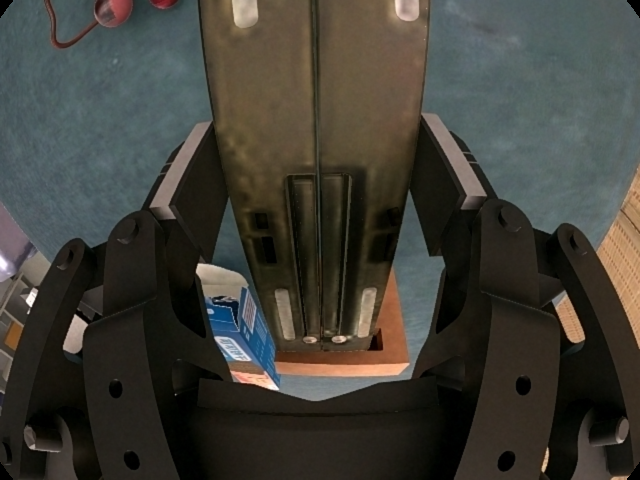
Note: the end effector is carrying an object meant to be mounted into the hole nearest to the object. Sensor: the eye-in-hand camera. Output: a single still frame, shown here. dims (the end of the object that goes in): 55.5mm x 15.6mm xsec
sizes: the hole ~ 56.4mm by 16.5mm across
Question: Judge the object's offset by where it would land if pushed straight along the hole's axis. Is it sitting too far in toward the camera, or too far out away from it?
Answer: Too far in toward the camera
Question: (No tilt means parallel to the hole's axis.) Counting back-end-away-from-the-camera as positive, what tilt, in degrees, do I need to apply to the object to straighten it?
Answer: -2 degrees
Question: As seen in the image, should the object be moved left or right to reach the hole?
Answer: Right
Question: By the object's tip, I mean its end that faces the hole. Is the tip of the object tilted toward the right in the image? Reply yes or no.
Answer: yes
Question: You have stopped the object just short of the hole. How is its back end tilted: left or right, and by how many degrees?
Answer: Left, 6°
